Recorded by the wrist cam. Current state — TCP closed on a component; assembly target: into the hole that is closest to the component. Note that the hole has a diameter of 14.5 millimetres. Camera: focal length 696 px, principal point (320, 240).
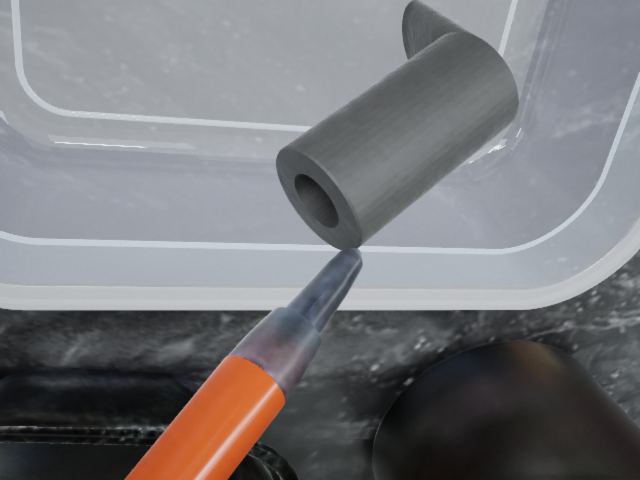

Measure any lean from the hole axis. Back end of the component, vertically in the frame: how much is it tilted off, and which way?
9.4°, down
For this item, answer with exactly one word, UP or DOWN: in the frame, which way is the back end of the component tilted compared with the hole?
DOWN
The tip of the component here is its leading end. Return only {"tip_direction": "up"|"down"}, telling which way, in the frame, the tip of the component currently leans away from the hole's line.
{"tip_direction": "up"}
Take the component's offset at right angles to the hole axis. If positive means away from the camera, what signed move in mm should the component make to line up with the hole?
+10 mm
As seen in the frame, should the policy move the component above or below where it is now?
Above
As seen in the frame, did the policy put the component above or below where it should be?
Below
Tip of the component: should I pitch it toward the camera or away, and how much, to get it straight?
Toward, 14.1°
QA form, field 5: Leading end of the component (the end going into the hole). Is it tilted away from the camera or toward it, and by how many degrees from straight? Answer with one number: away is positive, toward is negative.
14.1°
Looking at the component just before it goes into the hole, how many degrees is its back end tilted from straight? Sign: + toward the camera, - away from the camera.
+14.1°
